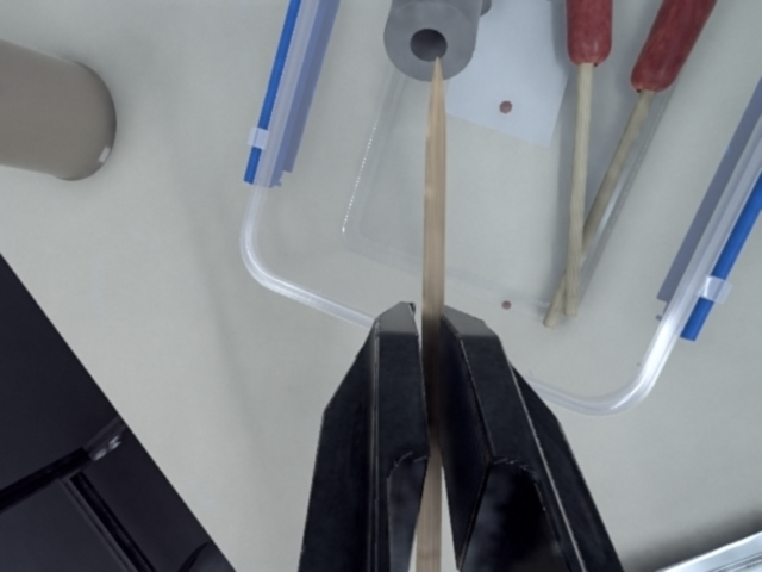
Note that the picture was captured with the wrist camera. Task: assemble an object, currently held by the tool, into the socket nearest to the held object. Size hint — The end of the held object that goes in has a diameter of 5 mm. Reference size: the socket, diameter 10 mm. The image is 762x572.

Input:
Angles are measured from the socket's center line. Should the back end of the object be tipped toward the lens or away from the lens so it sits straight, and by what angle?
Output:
Toward the lens, 9°
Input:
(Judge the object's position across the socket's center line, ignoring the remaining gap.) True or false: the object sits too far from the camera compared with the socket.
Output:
False
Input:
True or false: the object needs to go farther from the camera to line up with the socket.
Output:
True
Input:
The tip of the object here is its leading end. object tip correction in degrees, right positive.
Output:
9
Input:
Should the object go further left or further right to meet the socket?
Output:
left
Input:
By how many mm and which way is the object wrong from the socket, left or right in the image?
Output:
3 mm right
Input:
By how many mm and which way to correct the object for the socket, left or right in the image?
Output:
3 mm left
